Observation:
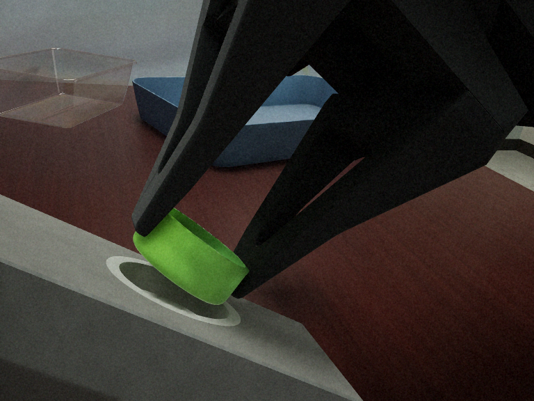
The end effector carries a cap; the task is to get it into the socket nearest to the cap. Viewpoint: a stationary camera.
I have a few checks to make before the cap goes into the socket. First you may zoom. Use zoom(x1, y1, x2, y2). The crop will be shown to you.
zoom(50, 150, 280, 380)
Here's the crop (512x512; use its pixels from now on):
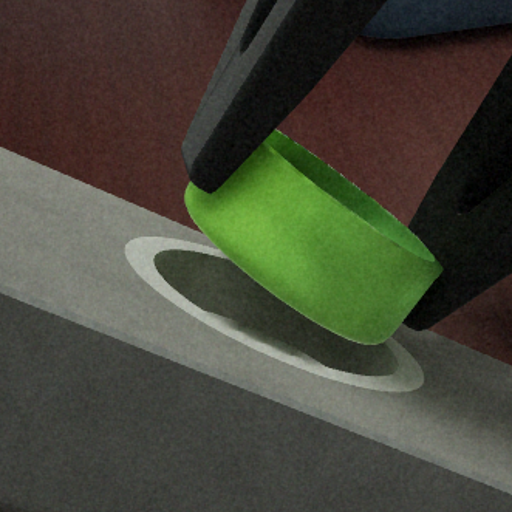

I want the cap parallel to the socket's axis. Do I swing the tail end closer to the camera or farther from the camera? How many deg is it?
Closer, 1°

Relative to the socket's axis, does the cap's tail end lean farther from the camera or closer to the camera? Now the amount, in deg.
Farther, 1°

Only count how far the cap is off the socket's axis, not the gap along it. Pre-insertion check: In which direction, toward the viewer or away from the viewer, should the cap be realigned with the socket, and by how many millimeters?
Toward the viewer, 1 mm

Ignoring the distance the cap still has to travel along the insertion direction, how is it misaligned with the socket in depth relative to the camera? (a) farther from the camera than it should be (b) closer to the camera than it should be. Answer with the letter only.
a

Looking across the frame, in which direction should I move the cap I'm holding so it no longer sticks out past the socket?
To the right.

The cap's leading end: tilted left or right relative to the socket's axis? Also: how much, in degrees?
Left, 12°

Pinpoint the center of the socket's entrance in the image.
(279, 310)

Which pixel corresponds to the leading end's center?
(281, 272)

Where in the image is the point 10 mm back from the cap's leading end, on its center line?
(331, 207)

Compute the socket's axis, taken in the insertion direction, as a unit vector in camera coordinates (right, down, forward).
[-0.44, 0.90, 0.01]

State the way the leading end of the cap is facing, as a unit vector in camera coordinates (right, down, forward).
[-0.61, 0.79, -0.03]

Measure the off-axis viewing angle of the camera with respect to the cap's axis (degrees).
79°

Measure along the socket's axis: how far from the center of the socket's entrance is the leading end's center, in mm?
4 mm

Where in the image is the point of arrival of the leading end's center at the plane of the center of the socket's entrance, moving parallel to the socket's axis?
(267, 301)

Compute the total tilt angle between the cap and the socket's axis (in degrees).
12°
